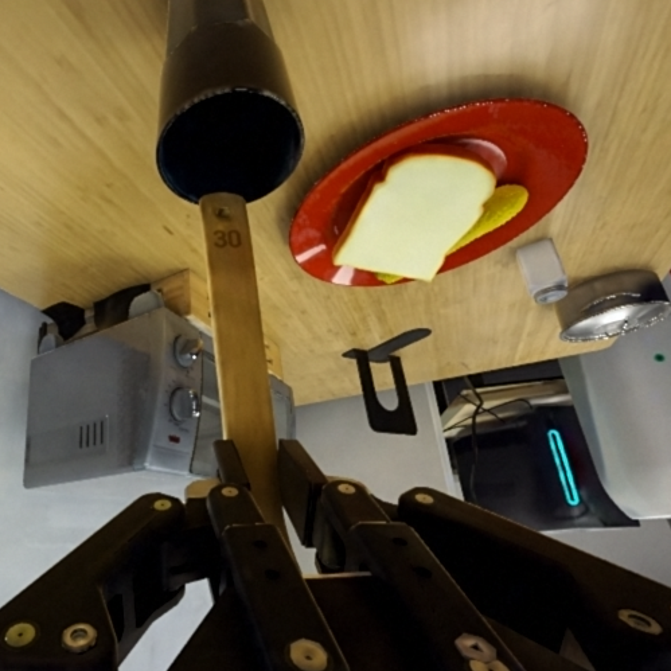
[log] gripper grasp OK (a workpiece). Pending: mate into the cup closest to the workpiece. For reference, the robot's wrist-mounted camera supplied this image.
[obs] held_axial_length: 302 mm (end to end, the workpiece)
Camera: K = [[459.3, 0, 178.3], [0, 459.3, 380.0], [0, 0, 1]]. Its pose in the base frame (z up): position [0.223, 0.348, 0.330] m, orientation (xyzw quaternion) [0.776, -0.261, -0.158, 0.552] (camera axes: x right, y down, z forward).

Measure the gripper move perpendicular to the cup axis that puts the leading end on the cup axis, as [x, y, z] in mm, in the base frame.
[10.3, 5.7, 0.0]
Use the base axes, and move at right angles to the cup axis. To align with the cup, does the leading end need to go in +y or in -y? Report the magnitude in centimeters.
0.6 cm +y
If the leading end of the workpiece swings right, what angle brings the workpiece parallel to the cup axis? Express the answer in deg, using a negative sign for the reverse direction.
1
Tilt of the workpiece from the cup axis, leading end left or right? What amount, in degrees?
1° left
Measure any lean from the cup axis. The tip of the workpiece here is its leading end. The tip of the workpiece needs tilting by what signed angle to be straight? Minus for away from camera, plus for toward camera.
+7°
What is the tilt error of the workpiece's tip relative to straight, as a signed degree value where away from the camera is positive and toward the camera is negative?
+7°
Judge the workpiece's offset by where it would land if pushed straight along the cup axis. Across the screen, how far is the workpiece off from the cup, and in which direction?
7 mm to the left
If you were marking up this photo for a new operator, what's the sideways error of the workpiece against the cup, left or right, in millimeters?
Left, 7 mm
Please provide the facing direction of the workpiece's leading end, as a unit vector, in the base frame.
[-0.07, -0.11, -0.99]
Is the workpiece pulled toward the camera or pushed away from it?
pushed
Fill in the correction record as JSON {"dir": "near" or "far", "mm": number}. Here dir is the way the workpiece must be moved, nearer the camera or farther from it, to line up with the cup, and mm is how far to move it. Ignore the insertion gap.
{"dir": "near", "mm": 10}
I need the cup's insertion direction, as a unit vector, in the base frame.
[0.00, 0.00, -1.00]
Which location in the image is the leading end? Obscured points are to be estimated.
(220, 197)
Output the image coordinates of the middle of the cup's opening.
(229, 157)
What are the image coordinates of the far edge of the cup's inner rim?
(233, 205)
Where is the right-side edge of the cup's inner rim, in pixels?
(301, 145)
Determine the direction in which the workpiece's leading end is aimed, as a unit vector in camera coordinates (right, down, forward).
[-0.04, -0.89, 0.46]
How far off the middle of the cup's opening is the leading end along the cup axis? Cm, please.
1.7 cm
